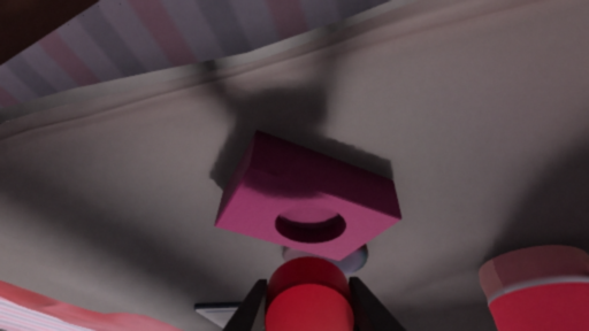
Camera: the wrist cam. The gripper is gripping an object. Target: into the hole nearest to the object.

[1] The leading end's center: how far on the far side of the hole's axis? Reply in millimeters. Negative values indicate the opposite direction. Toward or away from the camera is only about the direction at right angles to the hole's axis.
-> -6.2
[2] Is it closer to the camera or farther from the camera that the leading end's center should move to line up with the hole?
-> farther
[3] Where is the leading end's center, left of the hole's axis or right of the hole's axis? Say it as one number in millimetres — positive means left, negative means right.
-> 0.3
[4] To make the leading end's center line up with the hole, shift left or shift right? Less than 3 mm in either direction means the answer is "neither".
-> neither
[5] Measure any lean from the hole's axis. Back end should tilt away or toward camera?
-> away
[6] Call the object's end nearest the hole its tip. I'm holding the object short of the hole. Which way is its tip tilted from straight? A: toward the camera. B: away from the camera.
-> B
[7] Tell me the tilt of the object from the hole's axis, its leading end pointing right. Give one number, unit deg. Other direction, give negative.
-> -3
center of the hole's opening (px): (310, 226)
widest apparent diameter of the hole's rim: 72 px
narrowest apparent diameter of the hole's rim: 37 px
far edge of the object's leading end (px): (308, 328)
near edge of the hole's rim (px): (310, 205)
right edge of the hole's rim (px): (346, 227)
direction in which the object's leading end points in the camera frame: [0.01, -0.24, 0.97]
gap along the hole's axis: 31.5 mm
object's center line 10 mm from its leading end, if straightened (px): (307, 323)
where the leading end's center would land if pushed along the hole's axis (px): (309, 218)
